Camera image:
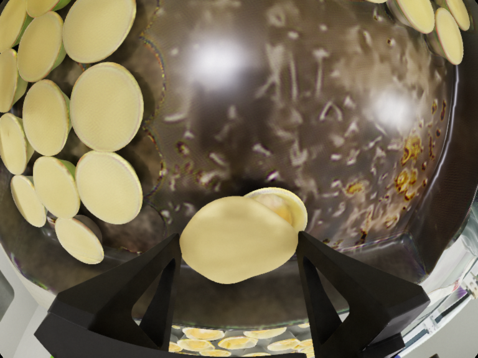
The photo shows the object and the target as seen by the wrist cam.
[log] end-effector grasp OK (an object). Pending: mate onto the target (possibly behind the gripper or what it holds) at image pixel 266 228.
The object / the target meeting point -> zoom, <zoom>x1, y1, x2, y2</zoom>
<zoom>110, 80, 380, 350</zoom>
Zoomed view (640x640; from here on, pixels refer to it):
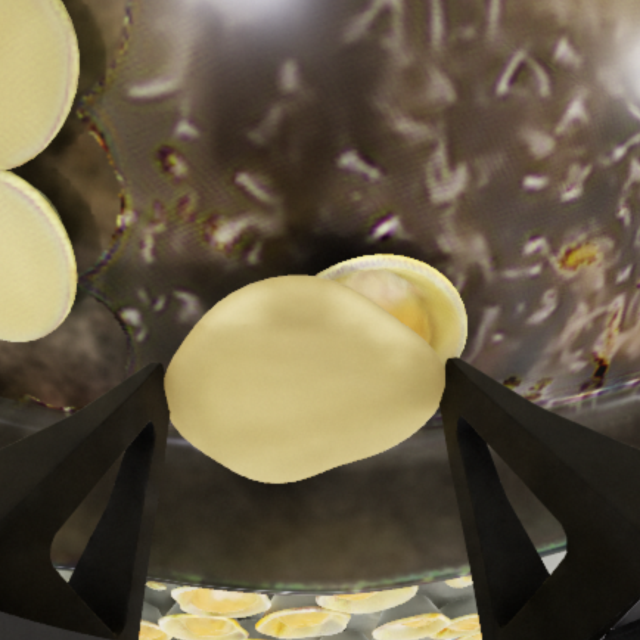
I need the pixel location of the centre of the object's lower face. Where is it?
[305, 382]
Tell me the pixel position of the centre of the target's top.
[371, 351]
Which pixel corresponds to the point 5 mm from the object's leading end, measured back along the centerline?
[306, 399]
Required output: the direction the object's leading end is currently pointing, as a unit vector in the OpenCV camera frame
[-0.01, -0.58, 0.82]
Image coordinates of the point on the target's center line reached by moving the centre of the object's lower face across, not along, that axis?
[378, 377]
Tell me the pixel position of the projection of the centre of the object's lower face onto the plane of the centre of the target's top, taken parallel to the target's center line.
[303, 356]
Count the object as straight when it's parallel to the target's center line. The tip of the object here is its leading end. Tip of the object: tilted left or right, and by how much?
Right by 5°
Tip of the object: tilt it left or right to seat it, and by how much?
Left by 5°
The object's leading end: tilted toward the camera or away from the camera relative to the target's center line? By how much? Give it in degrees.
10° toward
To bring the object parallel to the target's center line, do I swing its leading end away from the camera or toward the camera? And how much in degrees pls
10° away
